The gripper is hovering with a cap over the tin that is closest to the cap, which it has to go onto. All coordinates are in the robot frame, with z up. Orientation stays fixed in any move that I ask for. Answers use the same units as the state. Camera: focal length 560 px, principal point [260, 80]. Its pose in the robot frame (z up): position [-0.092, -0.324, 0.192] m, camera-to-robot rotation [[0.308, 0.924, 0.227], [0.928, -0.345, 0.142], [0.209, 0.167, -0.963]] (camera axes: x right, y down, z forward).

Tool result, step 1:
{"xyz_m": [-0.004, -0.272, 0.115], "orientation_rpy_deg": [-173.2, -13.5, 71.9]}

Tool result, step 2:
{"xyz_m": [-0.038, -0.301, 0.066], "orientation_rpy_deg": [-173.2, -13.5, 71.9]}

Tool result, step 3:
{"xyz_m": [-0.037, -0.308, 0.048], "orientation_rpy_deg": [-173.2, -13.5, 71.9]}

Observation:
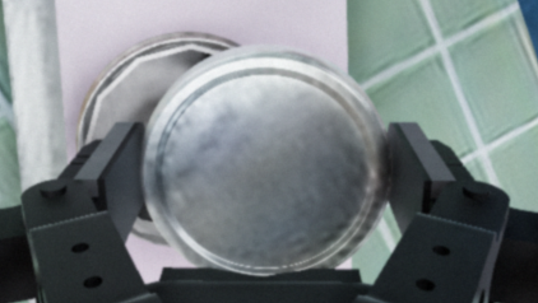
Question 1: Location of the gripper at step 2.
[-0.038, -0.301, 0.066]

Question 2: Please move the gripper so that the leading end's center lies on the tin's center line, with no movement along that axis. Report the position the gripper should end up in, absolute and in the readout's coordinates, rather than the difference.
[-0.045, -0.326, 0.048]

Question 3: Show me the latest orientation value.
[-173.2, -13.5, 71.9]
